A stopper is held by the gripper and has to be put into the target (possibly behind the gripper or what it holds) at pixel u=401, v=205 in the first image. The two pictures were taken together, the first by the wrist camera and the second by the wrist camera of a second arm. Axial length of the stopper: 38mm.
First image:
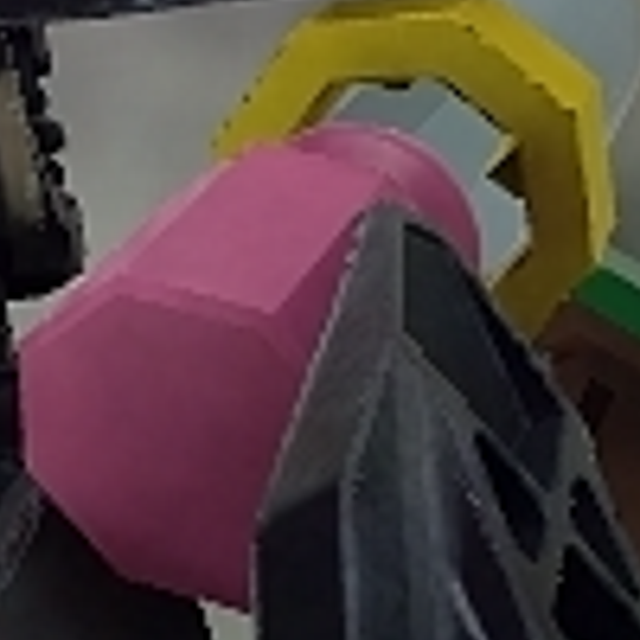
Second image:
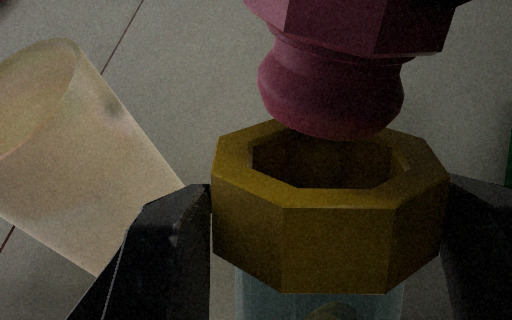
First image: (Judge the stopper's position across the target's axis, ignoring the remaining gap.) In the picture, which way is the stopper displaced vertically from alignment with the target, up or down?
Up

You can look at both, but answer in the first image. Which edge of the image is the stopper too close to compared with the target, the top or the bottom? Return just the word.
top
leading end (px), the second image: [323, 111]
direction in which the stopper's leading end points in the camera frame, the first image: [0.29, -0.46, 0.84]
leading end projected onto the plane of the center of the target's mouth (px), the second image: [321, 154]

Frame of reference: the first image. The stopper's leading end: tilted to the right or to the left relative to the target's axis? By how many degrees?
6° right

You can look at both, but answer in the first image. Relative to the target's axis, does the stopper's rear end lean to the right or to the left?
left
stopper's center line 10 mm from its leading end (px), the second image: [338, 49]
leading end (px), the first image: [378, 220]
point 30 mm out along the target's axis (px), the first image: [302, 320]
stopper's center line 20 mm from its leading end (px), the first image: [288, 333]

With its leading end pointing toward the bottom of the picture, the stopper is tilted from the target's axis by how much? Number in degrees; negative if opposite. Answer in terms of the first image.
-9

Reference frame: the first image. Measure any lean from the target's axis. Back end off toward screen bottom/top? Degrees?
Toward screen bottom, 9°
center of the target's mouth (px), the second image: [325, 154]
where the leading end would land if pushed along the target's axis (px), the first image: [398, 197]

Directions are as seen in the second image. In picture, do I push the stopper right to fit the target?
Yes

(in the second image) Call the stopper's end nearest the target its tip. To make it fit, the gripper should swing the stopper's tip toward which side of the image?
Right

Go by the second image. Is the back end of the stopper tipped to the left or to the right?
right
